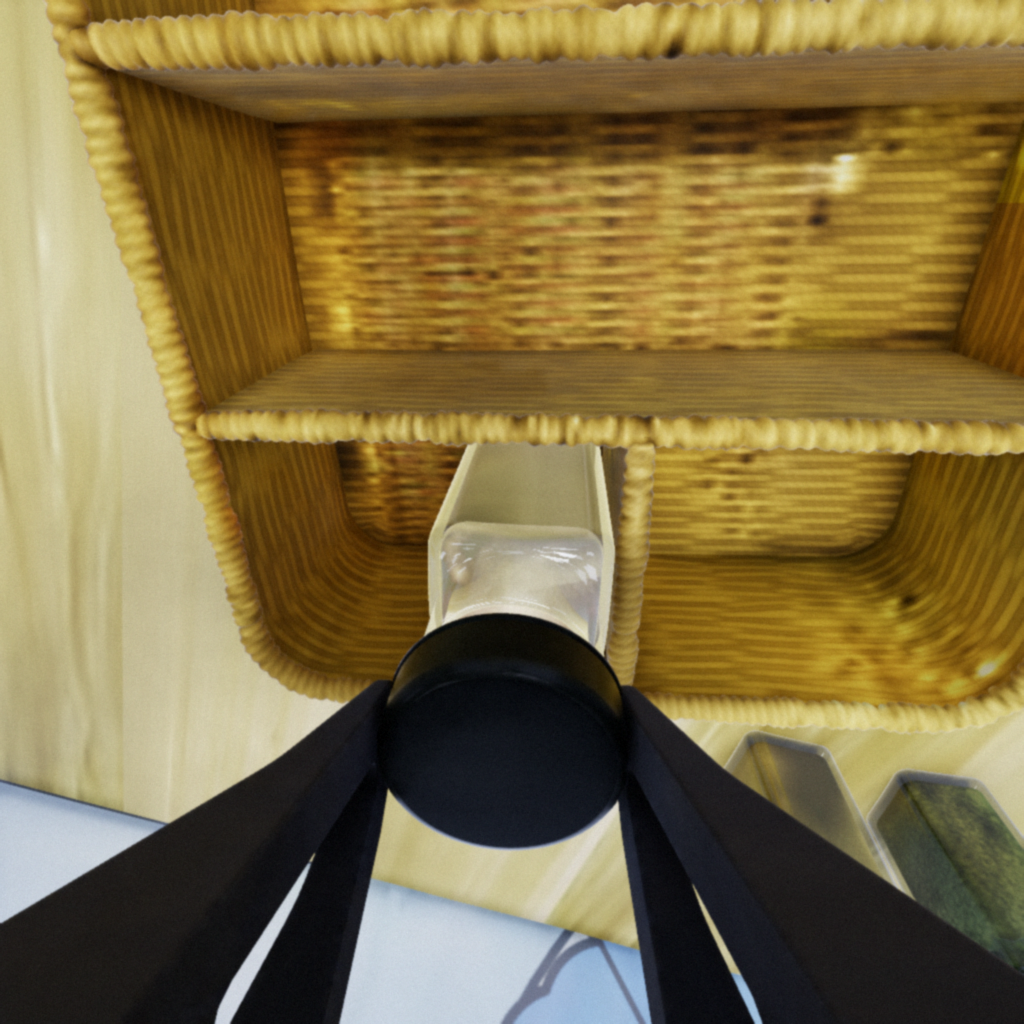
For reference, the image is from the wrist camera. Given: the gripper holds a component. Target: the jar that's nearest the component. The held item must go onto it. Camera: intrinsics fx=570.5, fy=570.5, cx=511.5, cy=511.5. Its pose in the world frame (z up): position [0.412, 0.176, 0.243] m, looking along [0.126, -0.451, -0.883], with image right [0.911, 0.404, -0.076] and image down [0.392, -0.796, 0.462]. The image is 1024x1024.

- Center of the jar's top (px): (511, 672)
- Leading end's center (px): (506, 709)
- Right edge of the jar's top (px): (605, 683)
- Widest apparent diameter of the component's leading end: 234 px
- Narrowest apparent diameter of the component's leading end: 180 px
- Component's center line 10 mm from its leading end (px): (502, 752)
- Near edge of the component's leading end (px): (517, 612)
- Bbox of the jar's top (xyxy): [419, 596, 604, 737]
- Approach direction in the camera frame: [0.08, -0.46, 0.88]
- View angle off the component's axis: 43.4 deg
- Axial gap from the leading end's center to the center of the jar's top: 1.0 cm
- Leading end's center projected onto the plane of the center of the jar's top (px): (510, 673)
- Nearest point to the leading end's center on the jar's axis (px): (507, 709)
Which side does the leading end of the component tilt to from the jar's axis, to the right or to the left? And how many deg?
0.2 deg left
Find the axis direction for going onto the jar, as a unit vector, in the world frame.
[0.00, 0.00, -1.00]
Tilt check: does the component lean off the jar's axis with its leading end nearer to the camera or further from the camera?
Further
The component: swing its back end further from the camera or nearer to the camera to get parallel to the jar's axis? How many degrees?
3.5 deg further
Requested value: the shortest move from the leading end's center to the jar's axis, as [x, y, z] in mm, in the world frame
[0.1, 0.3, 0.0]
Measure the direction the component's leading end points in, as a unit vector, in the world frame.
[0.02, -0.06, -1.00]
